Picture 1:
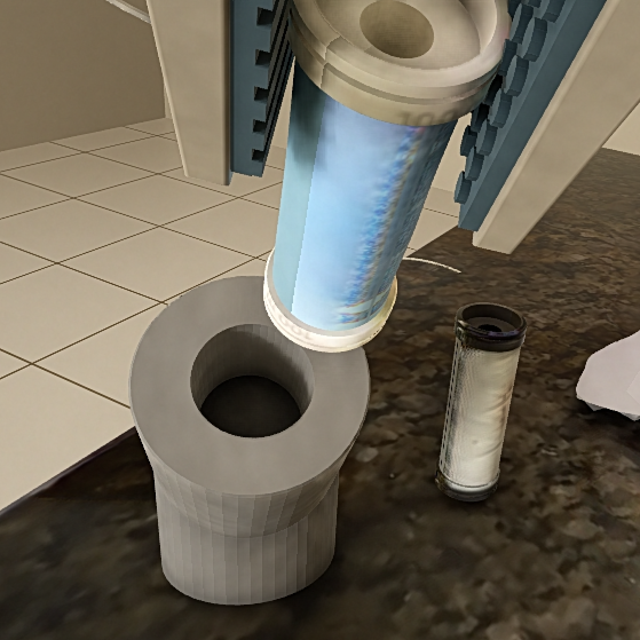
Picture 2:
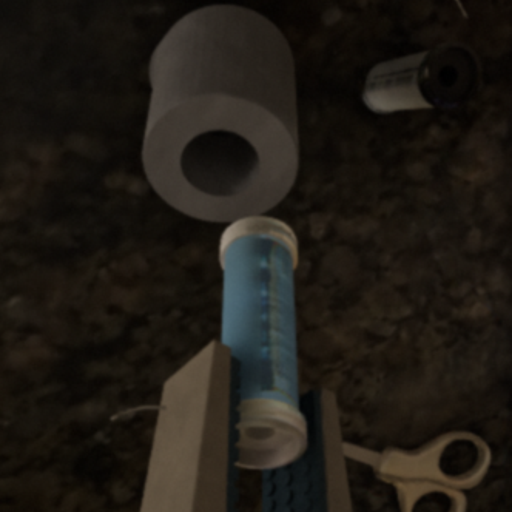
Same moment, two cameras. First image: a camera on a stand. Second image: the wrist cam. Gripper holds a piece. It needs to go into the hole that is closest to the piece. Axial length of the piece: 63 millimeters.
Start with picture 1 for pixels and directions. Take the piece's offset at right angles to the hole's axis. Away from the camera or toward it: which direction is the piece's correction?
Toward the camera.
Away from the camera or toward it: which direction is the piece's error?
Away from the camera.
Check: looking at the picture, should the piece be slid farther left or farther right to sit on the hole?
Farther left
